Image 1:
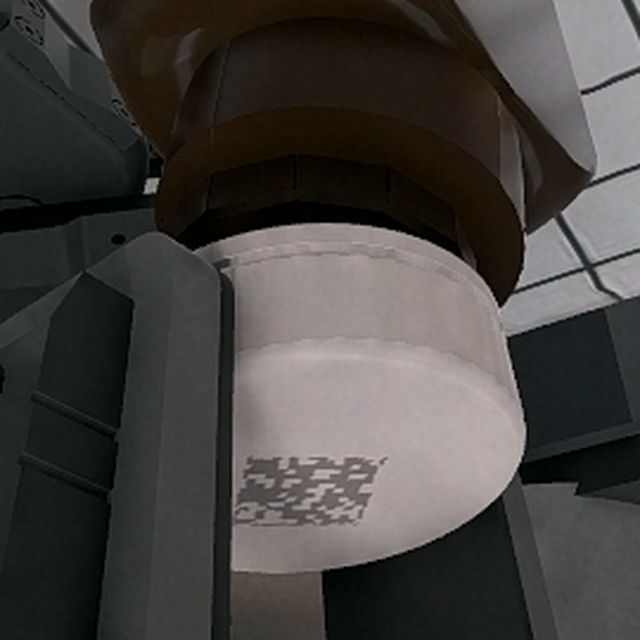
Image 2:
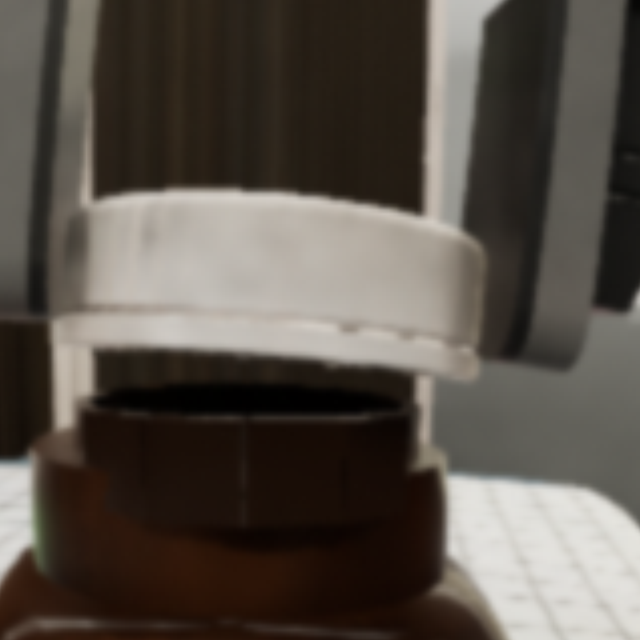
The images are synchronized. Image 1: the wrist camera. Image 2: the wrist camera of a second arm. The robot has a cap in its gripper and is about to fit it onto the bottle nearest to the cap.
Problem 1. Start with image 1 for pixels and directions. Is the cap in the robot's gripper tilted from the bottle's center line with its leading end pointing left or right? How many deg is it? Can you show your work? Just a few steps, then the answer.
Leading end at (306, 354)
10 mm back along its center line: (314, 450)
If it were straight, that would be at (302, 450)
The difference has a component of 11.8 px right
At about 11.1 px/mm, that's 11.8 / 11.1 = 1.1 mm
Its back end leans asin(1.1 / 10) = 6° that way, so its leading end points left
=> left, 6°
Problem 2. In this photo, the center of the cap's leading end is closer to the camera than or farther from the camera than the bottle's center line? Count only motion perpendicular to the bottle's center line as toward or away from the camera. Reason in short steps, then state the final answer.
Image 1: leading end at (306, 354), bottle at (312, 305)
Image 2: leading end at (266, 357), bottle at (247, 398)
Let g be the gap along the axis, d the offset away from image 1's camera, and s the offset to the right in image 1
s ≈ -0.3 mm
In image 1 it looks 4.7 mm out along the axis: 0.8 g + 0.61 d = 4.7
In image 2 it looks 3.9 mm out along the axis: 0.99 g - 0.07 d + 0.09 s = 3.9
Solving: g = 4.1 mm, d = 2.3 mm
=> farther
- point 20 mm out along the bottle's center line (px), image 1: (303, 501)
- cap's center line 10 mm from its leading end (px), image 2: (275, 254)
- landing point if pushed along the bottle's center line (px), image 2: (265, 400)
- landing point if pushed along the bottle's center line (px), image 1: (308, 320)
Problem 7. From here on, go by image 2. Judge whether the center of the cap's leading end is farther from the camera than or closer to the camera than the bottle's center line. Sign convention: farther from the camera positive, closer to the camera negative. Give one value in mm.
-1.7
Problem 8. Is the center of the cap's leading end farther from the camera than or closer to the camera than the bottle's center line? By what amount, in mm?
closer, 1.7 mm
